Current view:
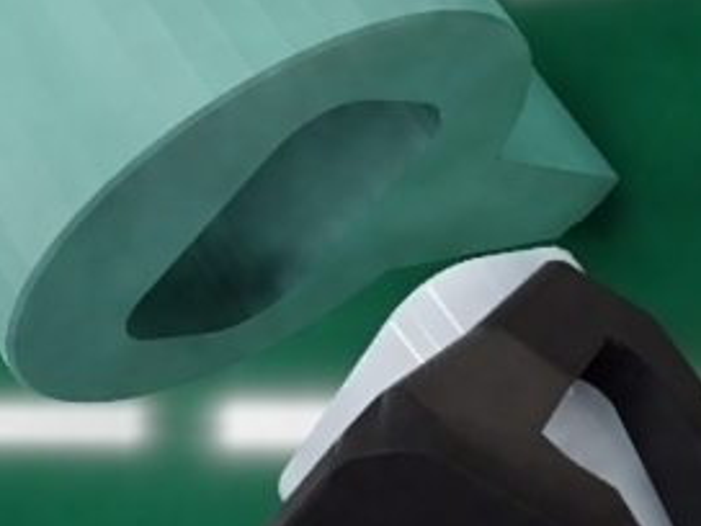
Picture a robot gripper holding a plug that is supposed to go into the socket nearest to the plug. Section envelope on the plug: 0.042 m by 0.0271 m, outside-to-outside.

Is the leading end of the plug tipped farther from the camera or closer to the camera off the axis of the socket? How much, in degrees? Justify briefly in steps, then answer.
Leading end at (419, 373)
10 mm back along its center line: (468, 442)
If it were straight, that would be at (468, 445)
The difference has a component of 2.3 px closer to the camera
At about 2.07 px/mm, that's 2.3 / 2.07 = 1.1 mm
Its tail end leans asin(1.1 / 10) = 6° that way, so its leading end points farther from the camera
=> 6° farther

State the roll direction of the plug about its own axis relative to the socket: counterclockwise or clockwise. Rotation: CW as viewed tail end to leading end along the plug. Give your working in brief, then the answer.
Across its leading end, its midline runs from (338, 484) to (510, 247)
Matched to the socket, that would run from (315, 489) to (534, 245)
So it's rolled about 11° counterclockwise
=> Counterclockwise

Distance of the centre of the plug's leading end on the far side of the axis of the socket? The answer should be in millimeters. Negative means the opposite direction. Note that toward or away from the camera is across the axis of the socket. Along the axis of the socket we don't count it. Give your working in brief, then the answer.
Leading end at (419, 373), socket at (284, 224)
Gap along the axis ≈ 24.6 mm
Pushed straight in, it lands at (307, 206)
Its miss has a component of 1.6 px closer to the camera
Scale that way ≈ 3.21 px/mm
Offset = 1.6 / 3.21 = 0.5 mm
=> -0.5

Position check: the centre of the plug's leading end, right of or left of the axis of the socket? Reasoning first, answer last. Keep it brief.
Leading end at (419, 373), socket at (284, 224)
Gap along the axis ≈ 24.6 mm
Pushed straight in, it lands at (307, 206)
Its miss has a component of 28.6 px right
Scale that way ≈ 8.41 px/mm
Offset = 28.6 / 8.41 = 3.4 mm
=> Right
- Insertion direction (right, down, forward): [-0.53, -0.75, 0.39]
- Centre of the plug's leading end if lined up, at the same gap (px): (395, 390)
